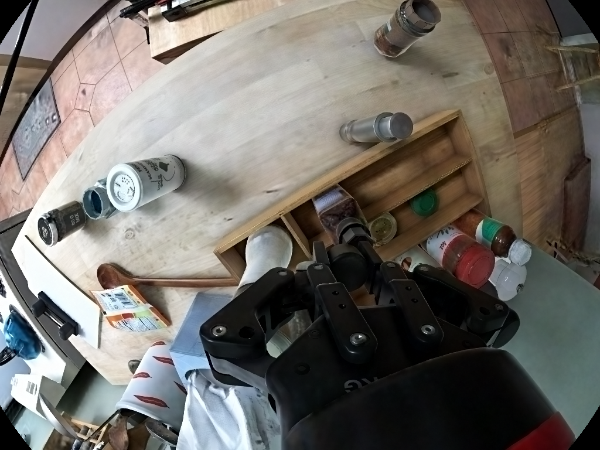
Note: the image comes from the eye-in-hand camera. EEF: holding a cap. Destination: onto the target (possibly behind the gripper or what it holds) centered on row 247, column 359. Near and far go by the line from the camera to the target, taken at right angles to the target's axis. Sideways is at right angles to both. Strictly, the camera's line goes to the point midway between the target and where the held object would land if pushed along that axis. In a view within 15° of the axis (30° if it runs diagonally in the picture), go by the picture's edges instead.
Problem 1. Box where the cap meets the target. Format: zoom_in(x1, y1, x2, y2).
zoom_in(260, 200, 370, 310)
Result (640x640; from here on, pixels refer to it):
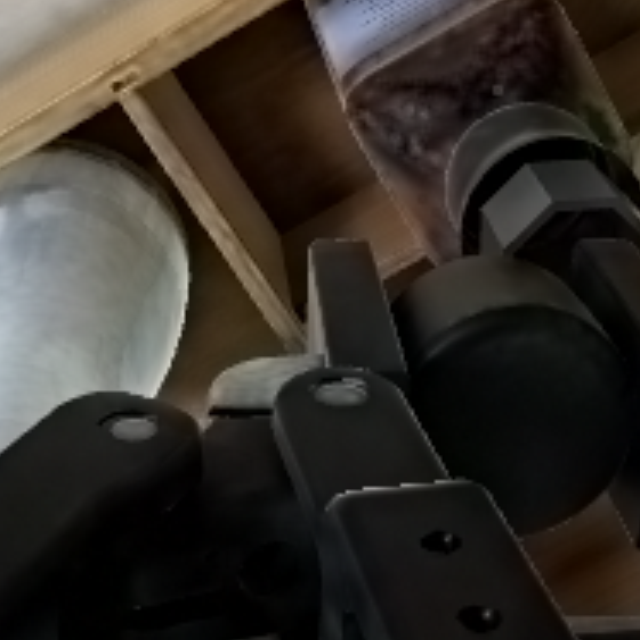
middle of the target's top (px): [581, 274]
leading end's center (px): [482, 363]
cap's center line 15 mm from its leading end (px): [509, 418]
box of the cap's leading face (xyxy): [368, 254, 593, 467]
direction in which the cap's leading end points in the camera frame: [-0.03, -0.24, 0.97]
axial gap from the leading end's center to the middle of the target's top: 16.6 mm
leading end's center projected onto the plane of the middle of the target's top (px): [456, 301]
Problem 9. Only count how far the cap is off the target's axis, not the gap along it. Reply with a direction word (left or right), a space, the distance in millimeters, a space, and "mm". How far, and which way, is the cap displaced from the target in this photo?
left 15.7 mm
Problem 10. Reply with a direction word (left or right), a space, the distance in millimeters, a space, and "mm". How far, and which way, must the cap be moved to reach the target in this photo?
right 15.7 mm
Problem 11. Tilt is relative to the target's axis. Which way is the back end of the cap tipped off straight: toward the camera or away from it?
The back end is tipped toward the camera.
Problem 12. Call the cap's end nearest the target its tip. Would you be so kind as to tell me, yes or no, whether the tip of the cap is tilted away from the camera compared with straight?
Yes
